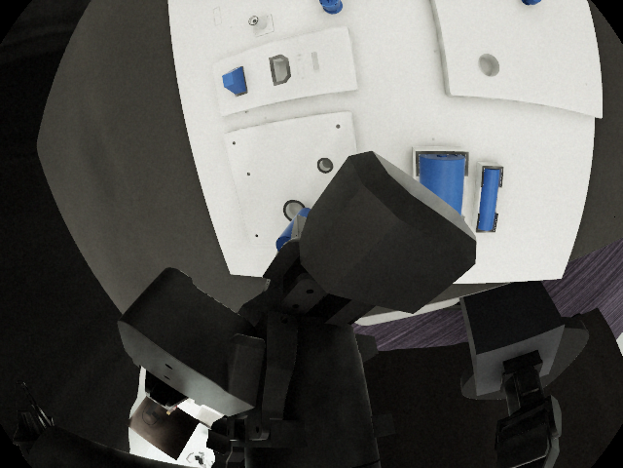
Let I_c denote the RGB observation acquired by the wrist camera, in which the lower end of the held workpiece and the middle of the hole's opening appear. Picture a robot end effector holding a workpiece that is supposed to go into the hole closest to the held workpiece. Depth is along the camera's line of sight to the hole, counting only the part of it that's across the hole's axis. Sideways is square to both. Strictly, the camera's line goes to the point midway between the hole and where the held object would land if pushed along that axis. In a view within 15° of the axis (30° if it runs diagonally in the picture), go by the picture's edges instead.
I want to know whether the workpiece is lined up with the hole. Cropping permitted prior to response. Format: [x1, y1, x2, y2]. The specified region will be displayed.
[250, 170, 350, 270]
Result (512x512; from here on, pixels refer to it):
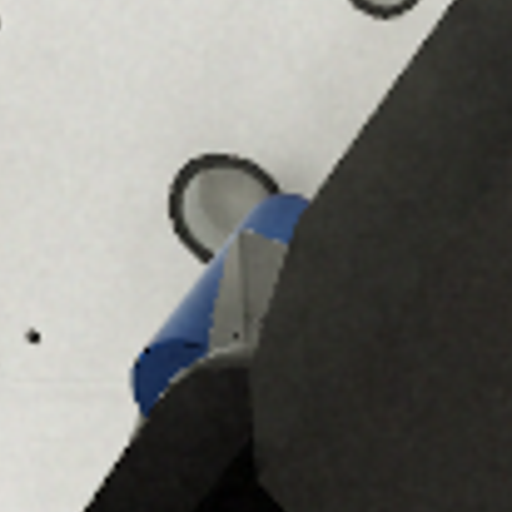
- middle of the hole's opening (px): (229, 214)
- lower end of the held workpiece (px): (291, 237)
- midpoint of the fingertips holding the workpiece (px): (236, 301)
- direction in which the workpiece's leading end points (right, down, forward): [0.27, -0.47, 0.84]
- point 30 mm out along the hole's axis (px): (161, 294)
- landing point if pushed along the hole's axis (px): (296, 229)
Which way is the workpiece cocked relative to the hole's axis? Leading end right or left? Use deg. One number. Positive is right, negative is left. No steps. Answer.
0
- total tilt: 0°
